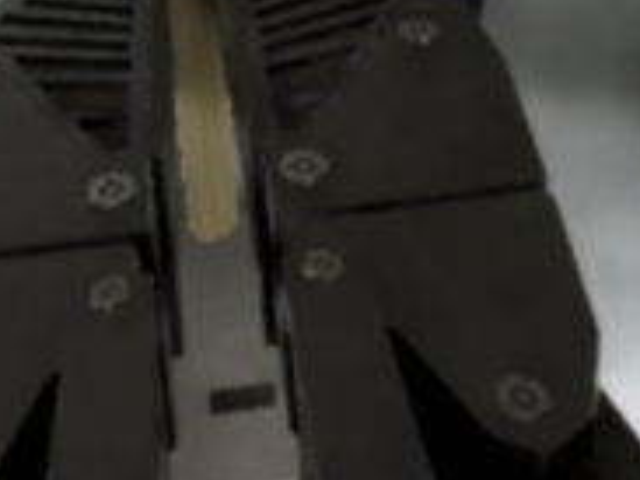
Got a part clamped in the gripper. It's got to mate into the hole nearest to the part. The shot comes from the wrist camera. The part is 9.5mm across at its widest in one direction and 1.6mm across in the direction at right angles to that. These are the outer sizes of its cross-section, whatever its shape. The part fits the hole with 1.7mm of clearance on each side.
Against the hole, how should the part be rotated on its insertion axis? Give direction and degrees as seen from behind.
Clockwise 14°
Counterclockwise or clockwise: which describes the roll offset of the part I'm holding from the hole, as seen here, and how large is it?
Counterclockwise, 14°.
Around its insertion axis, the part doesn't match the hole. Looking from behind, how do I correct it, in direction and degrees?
Clockwise by 14°
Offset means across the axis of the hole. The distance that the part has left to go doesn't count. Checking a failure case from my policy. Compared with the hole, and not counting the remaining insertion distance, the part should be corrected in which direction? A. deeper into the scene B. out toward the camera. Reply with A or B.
B
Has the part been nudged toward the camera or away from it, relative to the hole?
Away from it
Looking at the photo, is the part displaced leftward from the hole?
Yes
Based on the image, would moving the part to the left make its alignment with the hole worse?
Yes
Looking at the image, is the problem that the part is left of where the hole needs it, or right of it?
It's left of it.
